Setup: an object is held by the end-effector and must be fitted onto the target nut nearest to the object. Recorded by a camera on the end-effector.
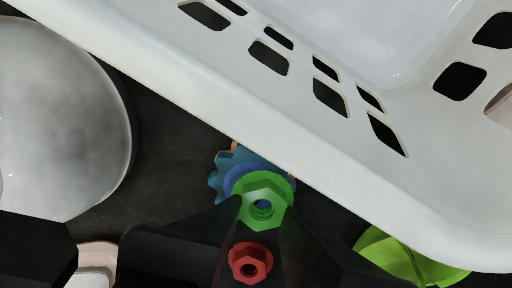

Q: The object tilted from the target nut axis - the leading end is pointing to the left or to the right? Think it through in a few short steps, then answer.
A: Leading end at (262, 197)
10 mm back along its center line: (261, 207)
If it were straight, that would be at (260, 208)
The difference has a component of 1.1 px to the right
At about 1.95 px/mm, that's 1.1 / 1.95 = 0.6 mm
Its rear end leans asin(0.6 / 10) = 3° that way, so its leading end points to the left
Final answer: left
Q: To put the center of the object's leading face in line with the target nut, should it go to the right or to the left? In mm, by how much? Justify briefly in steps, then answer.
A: Leading end at (262, 197), target nut at (249, 197)
Gap along the axis ≈ 6.3 mm
Pushed straight on, it lands at (262, 191)
Its miss has a component of 12.5 px to the right
Scale that way ≈ 1.77 px/mm
Offset = 12.5 / 1.77 = 7.1 mm
Final answer: 7.1 mm left
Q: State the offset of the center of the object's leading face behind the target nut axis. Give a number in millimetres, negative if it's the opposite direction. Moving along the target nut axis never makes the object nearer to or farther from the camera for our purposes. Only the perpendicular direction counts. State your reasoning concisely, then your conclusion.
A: Leading end at (262, 197), target nut at (249, 197)
Gap along the axis ≈ 6.3 mm
Pushed straight on, it lands at (262, 191)
Its miss has a component of 7.9 px toward the viewer
Scale that way ≈ 1.53 px/mm
Offset = 7.9 / 1.53 = 5.2 mm
Final answer: -5.2
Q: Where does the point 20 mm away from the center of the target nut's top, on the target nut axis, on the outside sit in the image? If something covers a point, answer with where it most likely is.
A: (245, 218)
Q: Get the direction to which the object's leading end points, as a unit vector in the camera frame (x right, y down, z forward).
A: [0.02, -0.37, 0.93]
